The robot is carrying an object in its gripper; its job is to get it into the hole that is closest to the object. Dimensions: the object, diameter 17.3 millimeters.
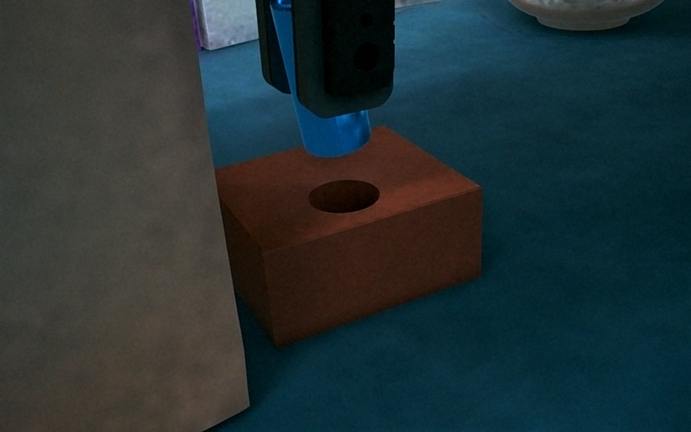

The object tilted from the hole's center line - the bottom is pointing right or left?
right
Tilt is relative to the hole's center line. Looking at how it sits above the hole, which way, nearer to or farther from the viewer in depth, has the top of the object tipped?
Toward the viewer
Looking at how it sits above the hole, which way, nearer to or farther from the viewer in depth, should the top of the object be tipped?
Away from the viewer
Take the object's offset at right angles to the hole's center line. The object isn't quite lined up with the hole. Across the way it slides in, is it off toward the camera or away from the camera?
away
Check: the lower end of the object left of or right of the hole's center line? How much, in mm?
left, 0.4 mm
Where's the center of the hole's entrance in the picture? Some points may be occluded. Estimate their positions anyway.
(343, 195)
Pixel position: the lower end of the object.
(337, 140)
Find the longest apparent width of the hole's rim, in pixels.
72 px
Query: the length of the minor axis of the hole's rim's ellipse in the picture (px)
33 px
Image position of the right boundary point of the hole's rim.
(379, 192)
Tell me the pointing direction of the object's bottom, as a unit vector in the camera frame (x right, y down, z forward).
[0.18, 0.82, 0.54]
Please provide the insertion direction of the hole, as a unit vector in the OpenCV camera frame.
[0.07, 0.88, 0.48]
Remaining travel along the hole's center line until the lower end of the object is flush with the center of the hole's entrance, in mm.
12.9 mm
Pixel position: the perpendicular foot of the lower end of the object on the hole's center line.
(340, 149)
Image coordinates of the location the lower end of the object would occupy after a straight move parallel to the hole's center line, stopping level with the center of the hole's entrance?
(341, 186)
